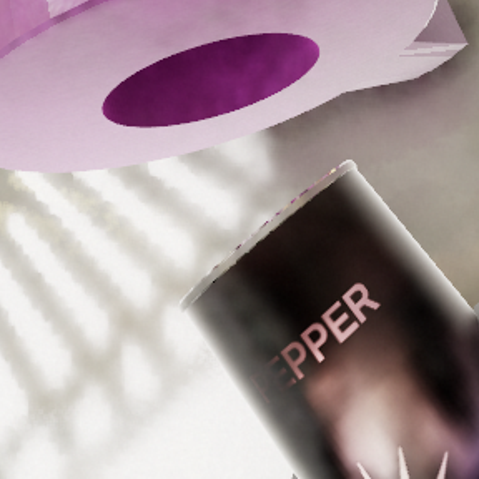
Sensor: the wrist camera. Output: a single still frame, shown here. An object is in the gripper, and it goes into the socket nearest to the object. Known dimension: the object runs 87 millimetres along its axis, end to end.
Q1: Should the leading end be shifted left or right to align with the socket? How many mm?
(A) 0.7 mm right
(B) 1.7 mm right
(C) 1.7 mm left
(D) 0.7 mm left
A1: C
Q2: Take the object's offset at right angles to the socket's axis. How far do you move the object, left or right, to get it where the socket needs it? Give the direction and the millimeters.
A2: 1.7 mm left
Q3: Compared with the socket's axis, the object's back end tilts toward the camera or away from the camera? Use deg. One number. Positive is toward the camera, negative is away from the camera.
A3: -2
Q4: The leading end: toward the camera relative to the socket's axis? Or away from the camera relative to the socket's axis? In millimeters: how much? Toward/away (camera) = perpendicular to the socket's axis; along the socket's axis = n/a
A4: Away, 11.2 mm
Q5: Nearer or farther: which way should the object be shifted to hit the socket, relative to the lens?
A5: Nearer
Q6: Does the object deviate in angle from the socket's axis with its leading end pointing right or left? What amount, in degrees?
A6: Left, 20 degrees
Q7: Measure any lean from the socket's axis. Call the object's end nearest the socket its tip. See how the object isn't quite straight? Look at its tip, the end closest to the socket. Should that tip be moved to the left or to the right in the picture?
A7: Right
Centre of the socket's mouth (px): [216, 84]
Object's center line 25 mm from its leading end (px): [351, 339]
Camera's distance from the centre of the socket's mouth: 13.1 cm
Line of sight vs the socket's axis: 71 degrees
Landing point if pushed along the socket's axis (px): [229, 98]
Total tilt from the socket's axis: 20 degrees
